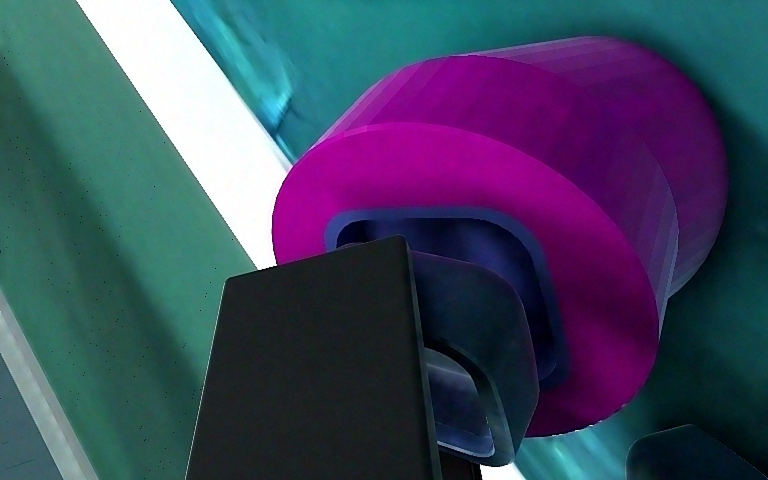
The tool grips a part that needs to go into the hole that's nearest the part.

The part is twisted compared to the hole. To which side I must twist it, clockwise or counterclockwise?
Counterclockwise
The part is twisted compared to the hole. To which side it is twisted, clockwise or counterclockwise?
Clockwise
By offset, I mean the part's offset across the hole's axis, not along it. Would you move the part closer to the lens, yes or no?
No
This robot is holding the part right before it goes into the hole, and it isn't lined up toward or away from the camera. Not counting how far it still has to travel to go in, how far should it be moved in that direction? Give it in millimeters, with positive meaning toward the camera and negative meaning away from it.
-5.2 mm
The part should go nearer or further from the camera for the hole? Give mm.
Further, 5.2 mm.
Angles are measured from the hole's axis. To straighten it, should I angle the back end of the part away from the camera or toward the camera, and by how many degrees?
Toward the camera, 10 degrees
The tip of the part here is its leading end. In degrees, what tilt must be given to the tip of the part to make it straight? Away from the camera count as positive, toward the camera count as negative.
+10°
